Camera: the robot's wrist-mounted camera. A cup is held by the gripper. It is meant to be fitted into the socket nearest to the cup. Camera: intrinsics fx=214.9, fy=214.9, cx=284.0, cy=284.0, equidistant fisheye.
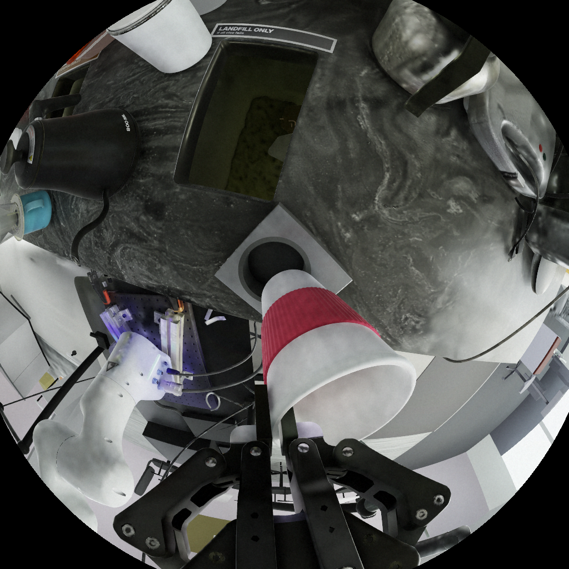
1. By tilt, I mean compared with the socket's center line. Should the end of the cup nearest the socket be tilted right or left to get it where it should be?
right
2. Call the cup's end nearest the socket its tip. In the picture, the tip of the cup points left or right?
left
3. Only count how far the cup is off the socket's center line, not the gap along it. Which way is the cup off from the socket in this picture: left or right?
right
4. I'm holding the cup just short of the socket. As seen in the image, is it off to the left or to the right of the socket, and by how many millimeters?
To the right, 20.4 mm
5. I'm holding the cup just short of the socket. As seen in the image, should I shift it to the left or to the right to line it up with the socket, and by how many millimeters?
To the left, 20.4 mm
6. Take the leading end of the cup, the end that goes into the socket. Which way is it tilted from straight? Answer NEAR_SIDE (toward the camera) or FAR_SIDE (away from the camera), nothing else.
FAR_SIDE
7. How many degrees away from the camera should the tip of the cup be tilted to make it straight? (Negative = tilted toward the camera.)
-3°
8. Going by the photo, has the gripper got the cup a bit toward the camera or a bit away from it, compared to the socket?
A bit away from the camera, 24.9 mm.
